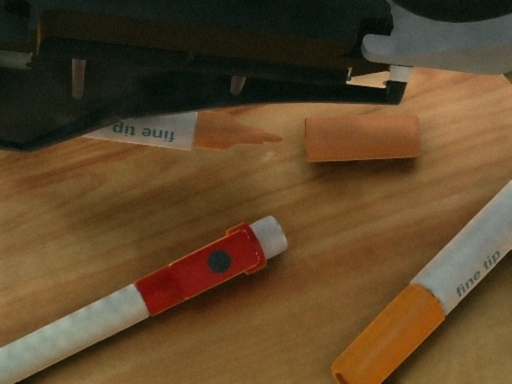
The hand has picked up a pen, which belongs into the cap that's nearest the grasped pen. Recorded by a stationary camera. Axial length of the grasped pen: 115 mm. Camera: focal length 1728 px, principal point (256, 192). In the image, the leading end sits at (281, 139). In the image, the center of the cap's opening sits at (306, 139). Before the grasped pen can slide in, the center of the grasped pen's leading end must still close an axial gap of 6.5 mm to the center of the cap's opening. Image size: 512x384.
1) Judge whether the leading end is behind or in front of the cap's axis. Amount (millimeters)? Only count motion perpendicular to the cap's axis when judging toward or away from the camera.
Unclear from this view: probably between 22.0 mm in front and 0.0 mm. I'd look again from closer, or from another side.
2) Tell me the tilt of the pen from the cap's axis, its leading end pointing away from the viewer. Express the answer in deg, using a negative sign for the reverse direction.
9
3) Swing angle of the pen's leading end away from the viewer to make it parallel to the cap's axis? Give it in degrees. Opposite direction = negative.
-9
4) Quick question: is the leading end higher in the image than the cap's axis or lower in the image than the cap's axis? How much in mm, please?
higher, 0.3 mm
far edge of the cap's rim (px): (307, 139)
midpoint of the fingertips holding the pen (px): (51, 121)
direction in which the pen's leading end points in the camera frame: [0.99, 0.12, 0.07]
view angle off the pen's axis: 85°
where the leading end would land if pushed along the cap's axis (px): (305, 138)
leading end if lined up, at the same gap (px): (282, 140)
